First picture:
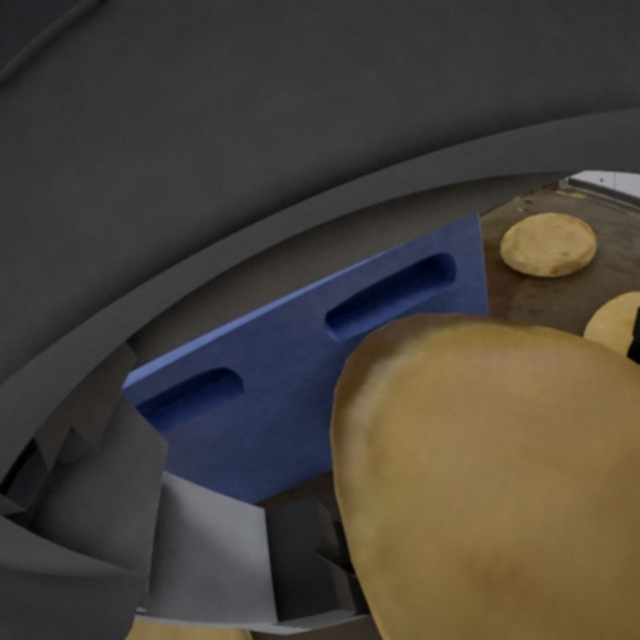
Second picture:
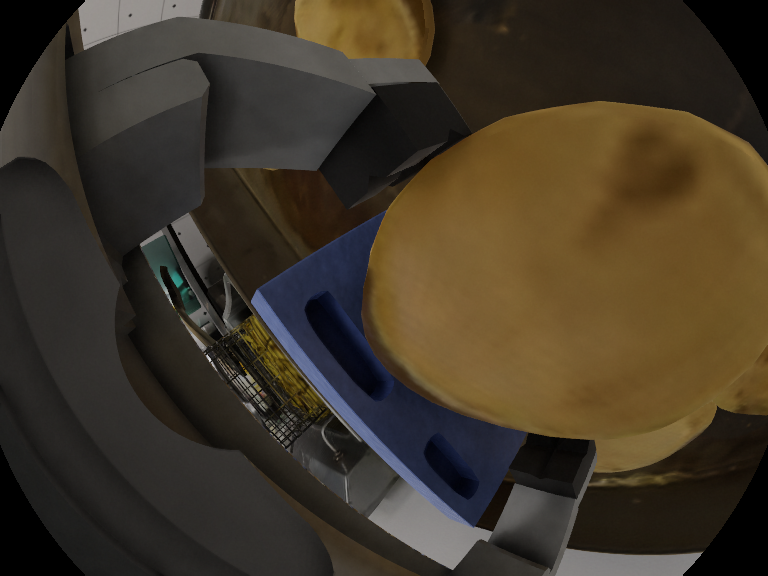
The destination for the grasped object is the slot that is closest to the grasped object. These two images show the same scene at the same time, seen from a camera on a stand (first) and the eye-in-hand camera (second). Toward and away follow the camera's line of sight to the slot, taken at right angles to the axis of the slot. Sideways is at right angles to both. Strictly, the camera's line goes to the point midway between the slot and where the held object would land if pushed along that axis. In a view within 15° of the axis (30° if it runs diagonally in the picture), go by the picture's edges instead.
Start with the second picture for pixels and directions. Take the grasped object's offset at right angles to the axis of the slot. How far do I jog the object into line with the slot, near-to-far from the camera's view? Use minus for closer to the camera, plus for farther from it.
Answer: -10 mm
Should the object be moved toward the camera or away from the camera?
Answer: toward the camera
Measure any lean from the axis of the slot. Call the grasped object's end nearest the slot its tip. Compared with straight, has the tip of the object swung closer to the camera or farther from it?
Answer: farther
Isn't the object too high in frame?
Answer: No
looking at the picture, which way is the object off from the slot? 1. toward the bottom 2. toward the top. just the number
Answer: 1
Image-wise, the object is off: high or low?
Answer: Low
